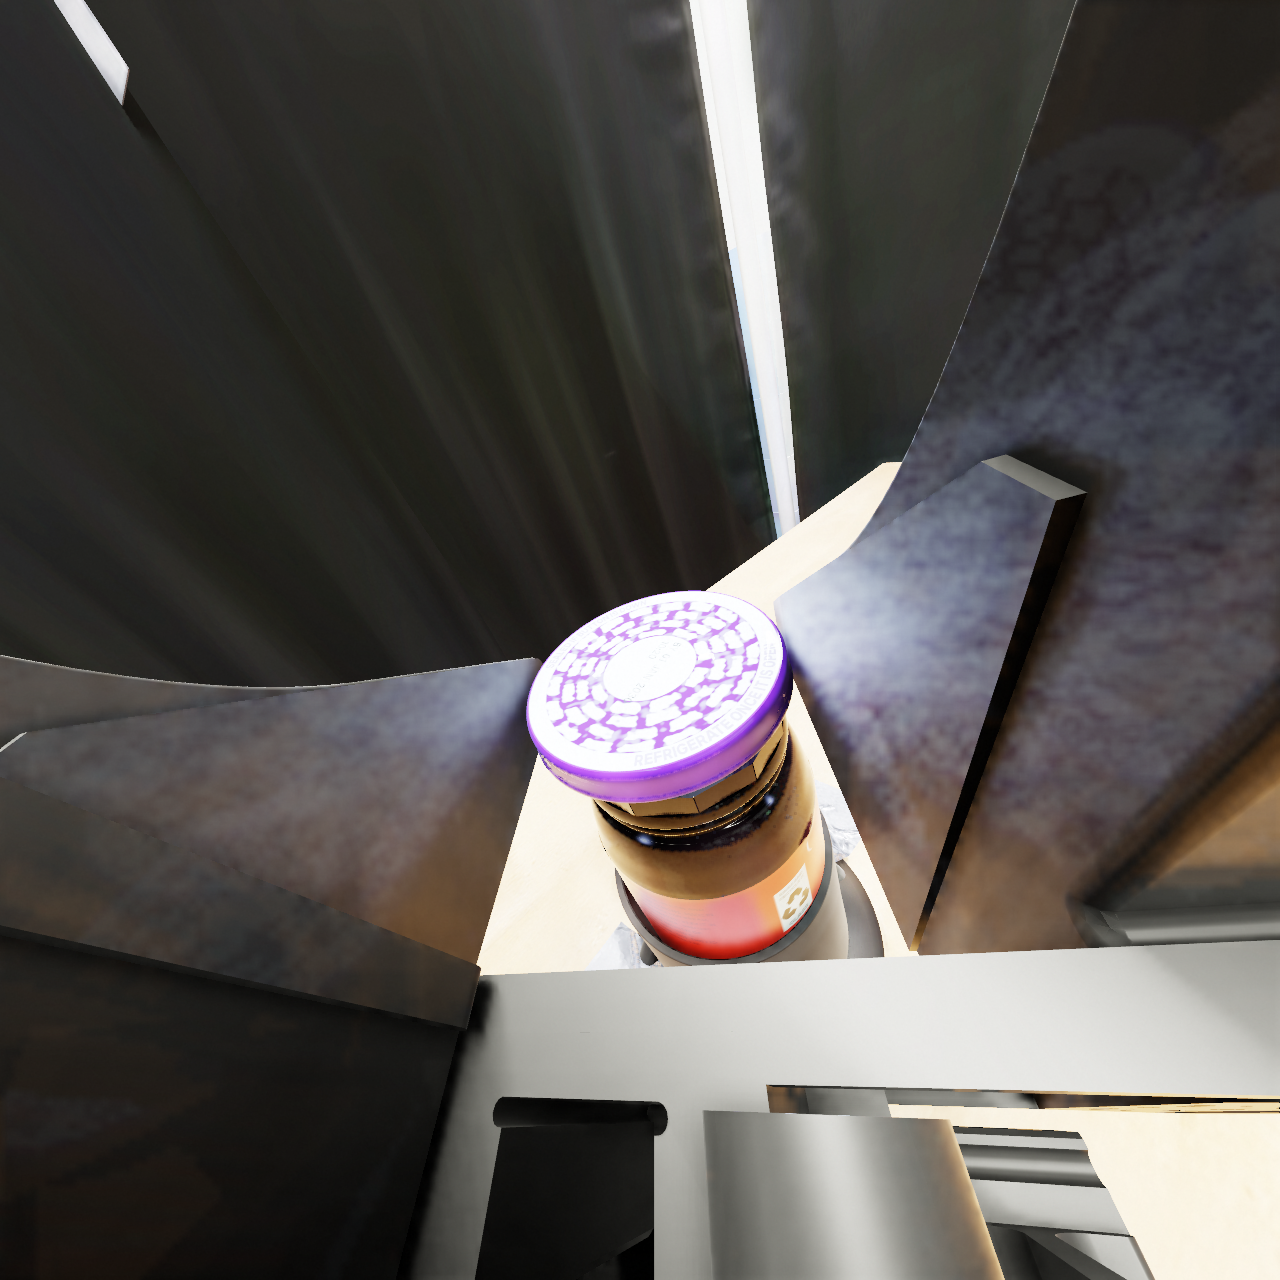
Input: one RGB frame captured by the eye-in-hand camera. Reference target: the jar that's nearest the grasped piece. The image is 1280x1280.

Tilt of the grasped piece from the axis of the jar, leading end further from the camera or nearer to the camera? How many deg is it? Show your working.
If it were straight, the grasped piece would be seen about 52° from end-on
It's seen about 49° from end-on
Its rear end leans 52 - 49 = 3° nearer to the camera, so its leading end points further from the camera
Final answer: Further, 3°

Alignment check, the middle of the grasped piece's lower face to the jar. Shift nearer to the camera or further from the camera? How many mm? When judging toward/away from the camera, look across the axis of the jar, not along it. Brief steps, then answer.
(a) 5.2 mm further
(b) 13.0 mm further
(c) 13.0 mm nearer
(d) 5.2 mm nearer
Leading end at (656, 686), jar at (670, 708)
Gap along the axis ≈ 13.3 mm
Pushed straight on, it lands at (670, 722)
Its miss has a component of 12.8 px nearer to the camera
Scale that way ≈ 2.46 px/mm
Offset = 12.8 / 2.46 = 5.2 mm
Final answer: a

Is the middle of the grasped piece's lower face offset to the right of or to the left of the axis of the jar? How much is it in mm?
Left, 1.4 mm

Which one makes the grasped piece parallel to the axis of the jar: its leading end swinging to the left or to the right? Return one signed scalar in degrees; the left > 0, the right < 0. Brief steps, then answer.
Leading end at (656, 686)
10 mm back along its center line: (645, 657)
If it were straight, that would be at (645, 656)
The difference has a component of 0.0 px to the left
At about 4.09 px/mm, that's 0.0 / 4.09 = 0.0 mm
Its rear end leans asin(0.0 / 10) = 0° that way
Final answer: 0
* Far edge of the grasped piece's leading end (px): (633, 622)
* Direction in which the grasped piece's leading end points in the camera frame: [0.30, 0.77, 0.56]
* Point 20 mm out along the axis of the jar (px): (649, 653)
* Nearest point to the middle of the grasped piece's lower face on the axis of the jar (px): (657, 673)
